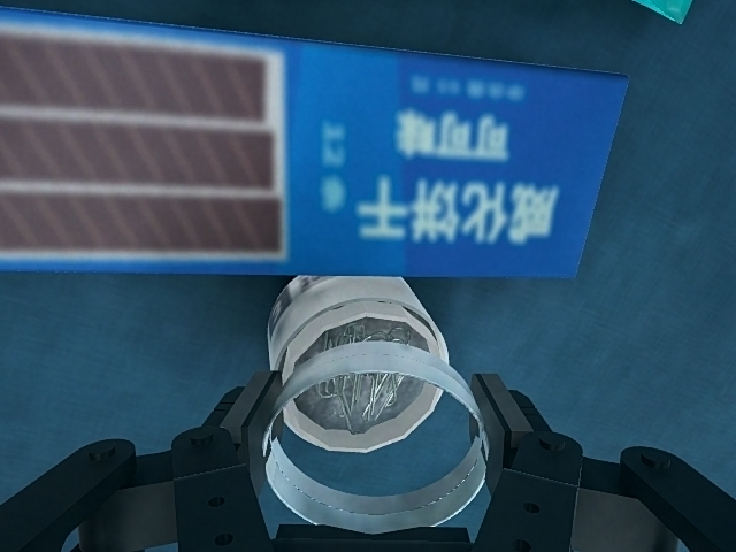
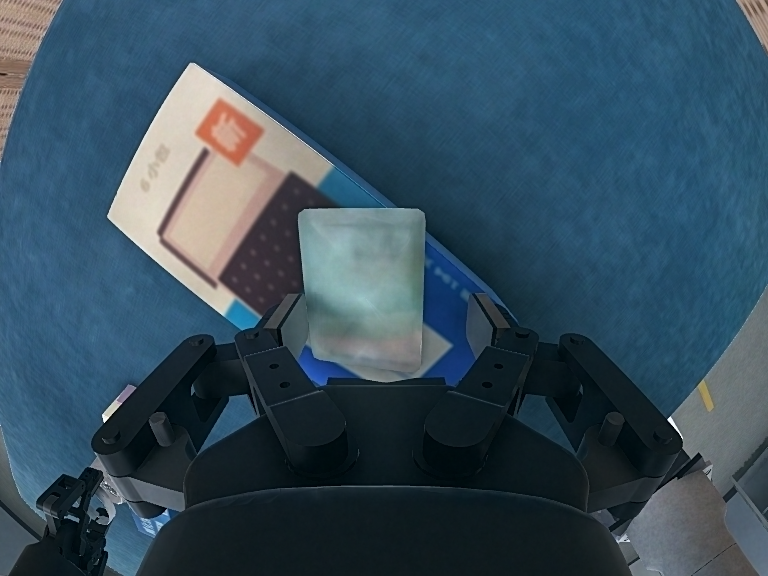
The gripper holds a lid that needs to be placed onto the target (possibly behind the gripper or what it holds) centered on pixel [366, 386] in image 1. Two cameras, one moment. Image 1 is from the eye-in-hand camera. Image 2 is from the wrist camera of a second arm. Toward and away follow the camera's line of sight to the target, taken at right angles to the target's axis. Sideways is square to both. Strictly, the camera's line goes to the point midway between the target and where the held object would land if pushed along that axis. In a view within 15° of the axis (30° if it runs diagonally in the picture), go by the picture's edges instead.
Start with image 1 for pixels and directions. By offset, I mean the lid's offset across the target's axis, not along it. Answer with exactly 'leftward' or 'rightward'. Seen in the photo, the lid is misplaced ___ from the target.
leftward

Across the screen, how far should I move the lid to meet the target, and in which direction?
1.4 mm to the right

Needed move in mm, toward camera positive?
2.4 mm

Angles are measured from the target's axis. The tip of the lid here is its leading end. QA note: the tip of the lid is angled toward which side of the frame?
Right
